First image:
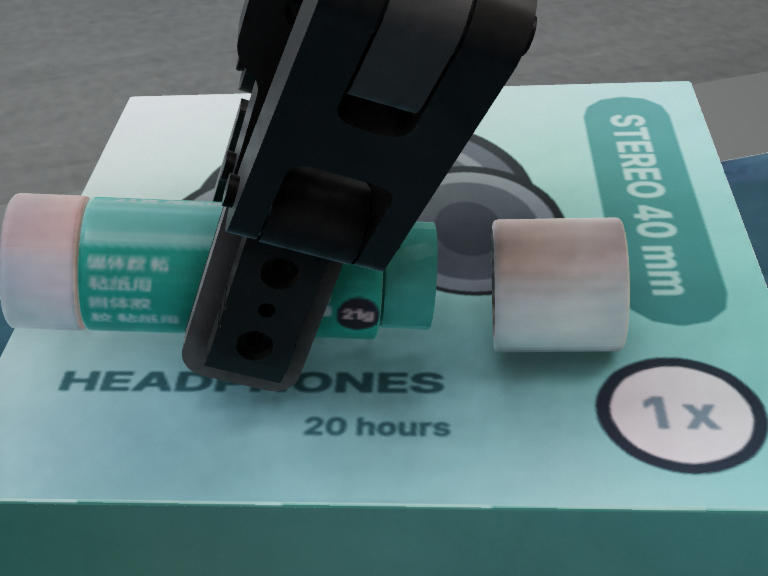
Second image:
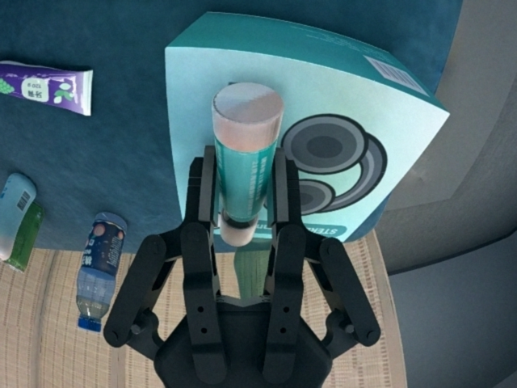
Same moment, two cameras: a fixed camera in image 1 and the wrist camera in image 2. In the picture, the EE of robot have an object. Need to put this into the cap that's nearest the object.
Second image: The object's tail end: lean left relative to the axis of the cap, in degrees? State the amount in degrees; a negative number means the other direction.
4
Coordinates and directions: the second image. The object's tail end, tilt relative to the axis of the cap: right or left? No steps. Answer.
Left
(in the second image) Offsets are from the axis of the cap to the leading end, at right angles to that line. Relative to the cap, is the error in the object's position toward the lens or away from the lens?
Toward the lens
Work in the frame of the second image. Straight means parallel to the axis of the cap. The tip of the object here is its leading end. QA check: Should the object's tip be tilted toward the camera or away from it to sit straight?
The tip should be tilted 8° toward the camera.
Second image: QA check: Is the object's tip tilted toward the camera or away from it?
The tip is tilted 8° away from the camera.
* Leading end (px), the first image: [431, 275]
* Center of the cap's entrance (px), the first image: [493, 285]
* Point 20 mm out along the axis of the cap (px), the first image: [390, 287]
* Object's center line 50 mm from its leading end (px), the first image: [171, 266]
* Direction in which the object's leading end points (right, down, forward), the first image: [1.00, 0.04, 0.07]
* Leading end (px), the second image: [242, 206]
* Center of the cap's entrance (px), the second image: [240, 214]
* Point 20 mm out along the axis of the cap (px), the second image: [243, 196]
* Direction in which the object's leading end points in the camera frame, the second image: [-0.08, 0.51, 0.86]
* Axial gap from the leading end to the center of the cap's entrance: 1.2 cm
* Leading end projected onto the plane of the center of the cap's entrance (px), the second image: [240, 217]
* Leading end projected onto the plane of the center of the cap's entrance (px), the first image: [493, 275]
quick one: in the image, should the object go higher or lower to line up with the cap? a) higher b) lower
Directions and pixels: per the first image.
b
